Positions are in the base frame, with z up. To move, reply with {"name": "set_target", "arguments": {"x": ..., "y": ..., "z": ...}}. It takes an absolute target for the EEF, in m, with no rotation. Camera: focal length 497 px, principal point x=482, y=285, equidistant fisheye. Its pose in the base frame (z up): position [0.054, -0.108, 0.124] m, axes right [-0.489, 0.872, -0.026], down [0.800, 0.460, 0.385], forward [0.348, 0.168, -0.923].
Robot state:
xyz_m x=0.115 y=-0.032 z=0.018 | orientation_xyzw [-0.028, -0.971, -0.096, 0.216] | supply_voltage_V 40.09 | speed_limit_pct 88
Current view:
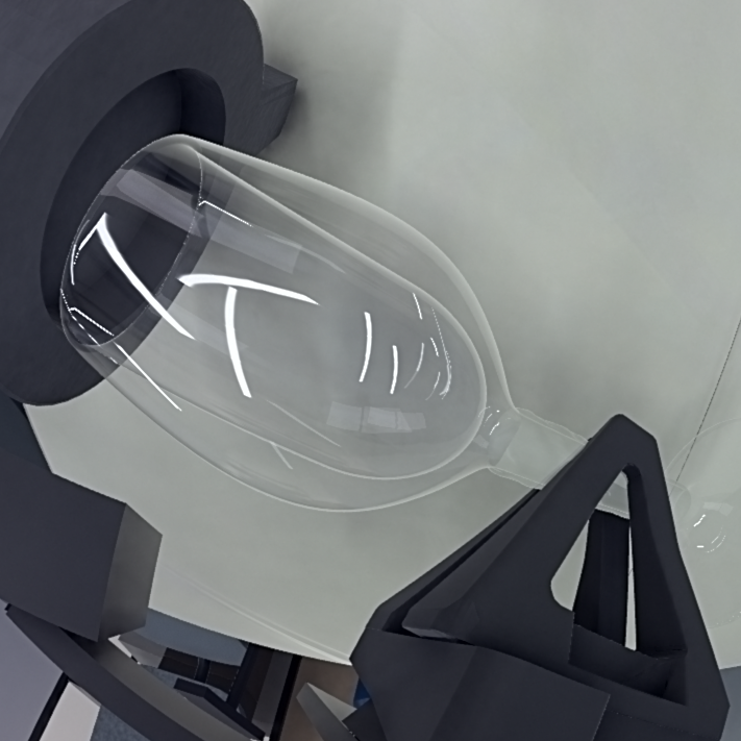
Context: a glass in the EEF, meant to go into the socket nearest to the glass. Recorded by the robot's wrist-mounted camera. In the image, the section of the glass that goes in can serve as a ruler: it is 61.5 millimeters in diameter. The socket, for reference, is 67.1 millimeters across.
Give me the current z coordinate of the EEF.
0.018 m
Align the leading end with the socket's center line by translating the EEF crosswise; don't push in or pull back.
{"name": "set_target", "arguments": {"x": 0.105, "y": -0.032, "z": 0.018}}
